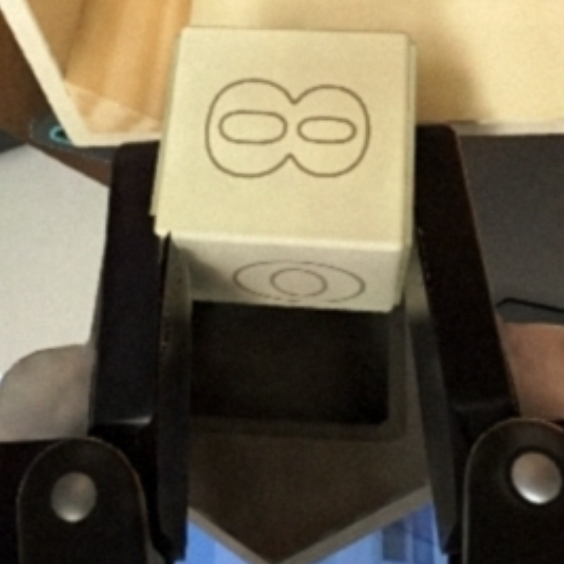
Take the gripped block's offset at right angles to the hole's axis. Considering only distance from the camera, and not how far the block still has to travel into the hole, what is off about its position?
It is too far from the camera
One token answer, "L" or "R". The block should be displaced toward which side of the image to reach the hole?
L
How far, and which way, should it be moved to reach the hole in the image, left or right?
2.8 mm left
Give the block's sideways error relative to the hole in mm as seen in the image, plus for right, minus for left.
+2.8 mm
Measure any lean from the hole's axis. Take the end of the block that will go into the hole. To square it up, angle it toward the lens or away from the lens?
Toward the lens
